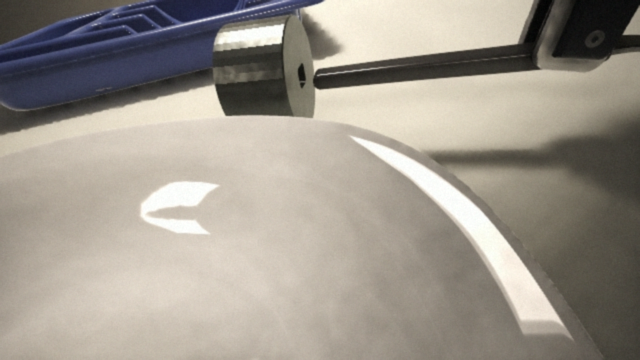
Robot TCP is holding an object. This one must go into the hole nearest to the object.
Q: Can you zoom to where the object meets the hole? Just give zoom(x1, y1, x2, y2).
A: zoom(270, 30, 380, 140)
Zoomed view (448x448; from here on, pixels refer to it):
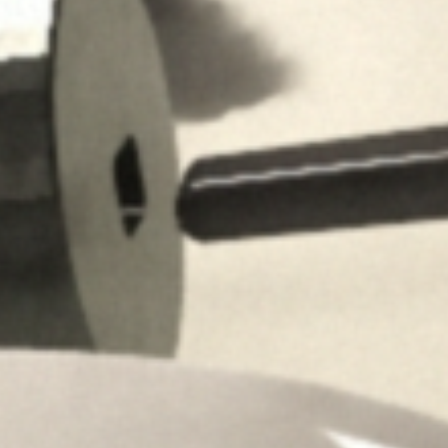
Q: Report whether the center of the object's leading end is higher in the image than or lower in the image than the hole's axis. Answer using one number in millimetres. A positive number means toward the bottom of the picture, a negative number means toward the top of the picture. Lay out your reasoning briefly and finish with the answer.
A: Leading end at (179, 202), hole at (130, 186)
Gap along the axis ≈ 6.4 mm
Pushed straight in, it lands at (124, 207)
Its miss has a component of 20.6 px toward the bottom of the picture
Scale that way ≈ 9.24 px/mm
Offset = 20.6 / 9.24 = 2.2 mm
So: 2.2
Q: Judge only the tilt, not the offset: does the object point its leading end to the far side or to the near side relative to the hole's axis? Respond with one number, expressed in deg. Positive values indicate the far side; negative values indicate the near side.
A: -1
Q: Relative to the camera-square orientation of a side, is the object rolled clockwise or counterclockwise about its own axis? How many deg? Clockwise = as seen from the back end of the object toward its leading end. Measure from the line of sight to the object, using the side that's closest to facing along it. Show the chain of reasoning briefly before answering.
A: Across its leading end, its midline runs from (173, 176) to (184, 228)
Square to the camera, that would run from (176, 173) to (181, 231)
So it's rolled about 26° counterclockwise
So: 26° counterclockwise
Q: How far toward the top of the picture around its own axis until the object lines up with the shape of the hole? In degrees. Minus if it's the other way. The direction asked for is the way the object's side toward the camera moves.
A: 6
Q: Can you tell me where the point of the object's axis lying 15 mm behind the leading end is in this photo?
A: (311, 189)
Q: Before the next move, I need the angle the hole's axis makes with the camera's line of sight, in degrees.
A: 74
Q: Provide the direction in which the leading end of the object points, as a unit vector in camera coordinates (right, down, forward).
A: [-0.97, 0.02, 0.23]
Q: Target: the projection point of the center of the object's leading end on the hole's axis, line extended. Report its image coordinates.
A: (184, 181)
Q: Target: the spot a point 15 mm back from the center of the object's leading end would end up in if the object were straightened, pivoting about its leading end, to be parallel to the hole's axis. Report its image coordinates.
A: (311, 190)
